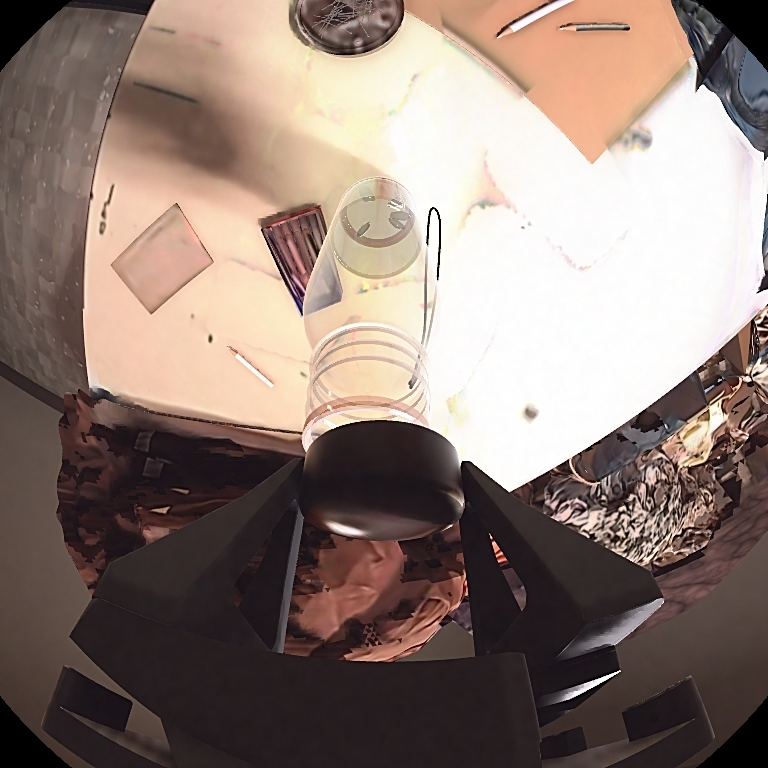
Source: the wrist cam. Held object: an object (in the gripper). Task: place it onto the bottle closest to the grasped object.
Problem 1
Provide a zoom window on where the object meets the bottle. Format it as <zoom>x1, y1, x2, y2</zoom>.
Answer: <zoom>280, 310, 540, 570</zoom>
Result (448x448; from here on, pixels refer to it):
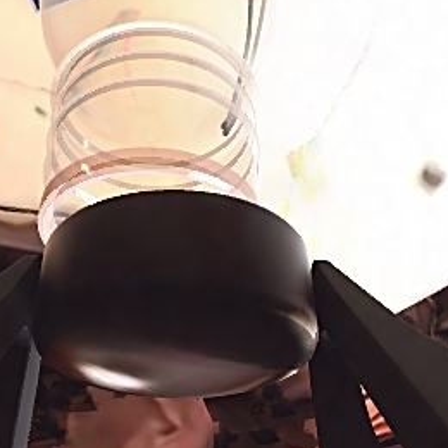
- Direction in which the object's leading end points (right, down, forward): [0.01, -0.73, 0.69]
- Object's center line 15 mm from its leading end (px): [175, 334]
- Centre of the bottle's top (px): [149, 238]
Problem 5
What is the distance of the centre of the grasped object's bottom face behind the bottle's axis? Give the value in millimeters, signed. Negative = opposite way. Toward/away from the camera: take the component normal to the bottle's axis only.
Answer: 2.6
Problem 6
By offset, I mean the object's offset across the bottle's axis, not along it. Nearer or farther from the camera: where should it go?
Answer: nearer
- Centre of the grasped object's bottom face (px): [176, 267]
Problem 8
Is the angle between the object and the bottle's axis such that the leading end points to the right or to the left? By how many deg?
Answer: 1° right
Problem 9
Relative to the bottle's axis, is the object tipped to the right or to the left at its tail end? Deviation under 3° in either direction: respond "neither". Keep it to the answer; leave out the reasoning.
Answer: neither
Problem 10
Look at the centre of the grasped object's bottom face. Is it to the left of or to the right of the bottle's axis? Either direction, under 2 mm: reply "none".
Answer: Right
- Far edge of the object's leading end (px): [173, 321]
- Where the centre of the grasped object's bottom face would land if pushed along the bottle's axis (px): [176, 245]
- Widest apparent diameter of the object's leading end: 263 px
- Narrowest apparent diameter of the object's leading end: 134 px
